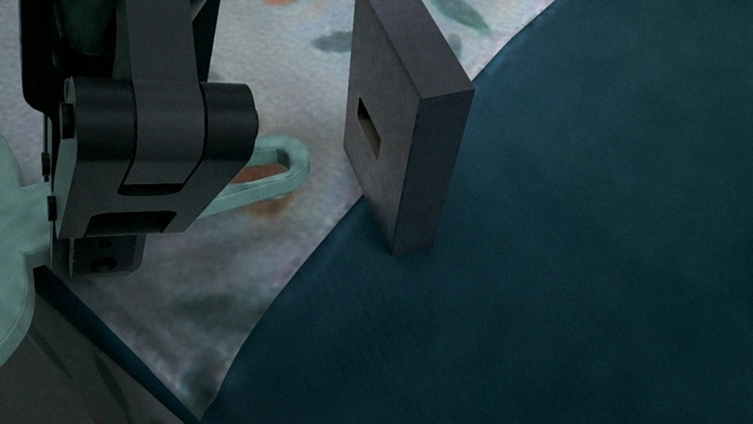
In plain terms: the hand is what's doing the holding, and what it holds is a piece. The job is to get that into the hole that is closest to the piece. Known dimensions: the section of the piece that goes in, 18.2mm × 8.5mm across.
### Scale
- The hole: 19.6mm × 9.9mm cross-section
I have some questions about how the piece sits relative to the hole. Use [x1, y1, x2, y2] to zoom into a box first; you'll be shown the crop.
[230, 60, 420, 250]
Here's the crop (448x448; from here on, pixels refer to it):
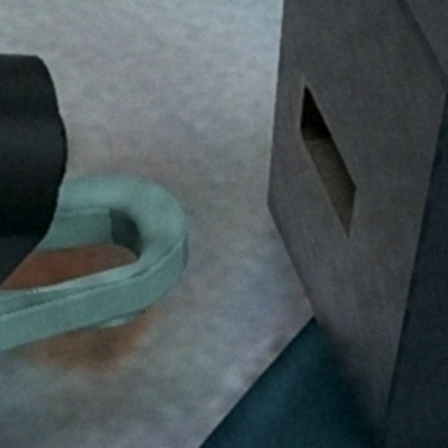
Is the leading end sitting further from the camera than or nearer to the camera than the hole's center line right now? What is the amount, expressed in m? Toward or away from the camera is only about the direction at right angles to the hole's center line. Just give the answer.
0.000 m
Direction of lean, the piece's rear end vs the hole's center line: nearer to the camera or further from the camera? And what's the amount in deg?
1° further
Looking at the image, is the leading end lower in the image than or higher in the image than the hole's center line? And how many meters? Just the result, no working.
0.005 m lower
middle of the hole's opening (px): (326, 158)
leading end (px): (185, 226)
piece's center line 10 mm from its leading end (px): (108, 244)
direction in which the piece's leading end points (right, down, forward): [0.94, -0.24, 0.26]
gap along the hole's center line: 0.020 m
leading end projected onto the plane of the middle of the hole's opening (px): (333, 196)
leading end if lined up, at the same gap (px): (178, 187)
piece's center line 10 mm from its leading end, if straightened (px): (107, 242)
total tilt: 2°
